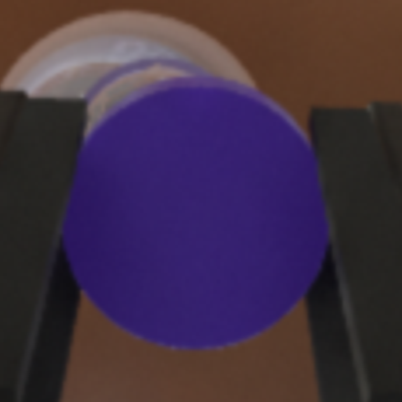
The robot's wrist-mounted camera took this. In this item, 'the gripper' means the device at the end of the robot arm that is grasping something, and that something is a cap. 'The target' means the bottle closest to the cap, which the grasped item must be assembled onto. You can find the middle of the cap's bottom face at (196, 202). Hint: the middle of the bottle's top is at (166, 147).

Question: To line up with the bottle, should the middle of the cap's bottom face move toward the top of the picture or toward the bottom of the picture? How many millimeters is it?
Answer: Up, 7.8 mm
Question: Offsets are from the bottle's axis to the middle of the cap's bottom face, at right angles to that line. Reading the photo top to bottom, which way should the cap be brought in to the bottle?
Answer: Toward the top
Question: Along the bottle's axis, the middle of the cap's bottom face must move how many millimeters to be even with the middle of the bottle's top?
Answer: Unclear from nearly end-on: about 29 to 47 mm. A side view would help.
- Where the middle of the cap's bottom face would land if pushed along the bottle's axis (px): (165, 196)
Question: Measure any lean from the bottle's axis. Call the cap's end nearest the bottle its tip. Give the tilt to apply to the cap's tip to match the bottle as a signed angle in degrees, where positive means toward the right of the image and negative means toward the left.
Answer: -8°
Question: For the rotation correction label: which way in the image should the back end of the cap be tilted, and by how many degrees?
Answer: Right, 8°
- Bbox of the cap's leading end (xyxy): [68, 75, 323, 326]
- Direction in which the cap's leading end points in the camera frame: [-0.06, -0.11, 0.99]
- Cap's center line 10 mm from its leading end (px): (196, 218)
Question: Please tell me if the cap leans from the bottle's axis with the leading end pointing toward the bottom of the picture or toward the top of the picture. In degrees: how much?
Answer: Up, 9°
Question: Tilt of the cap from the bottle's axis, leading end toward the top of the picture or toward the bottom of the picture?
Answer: Up
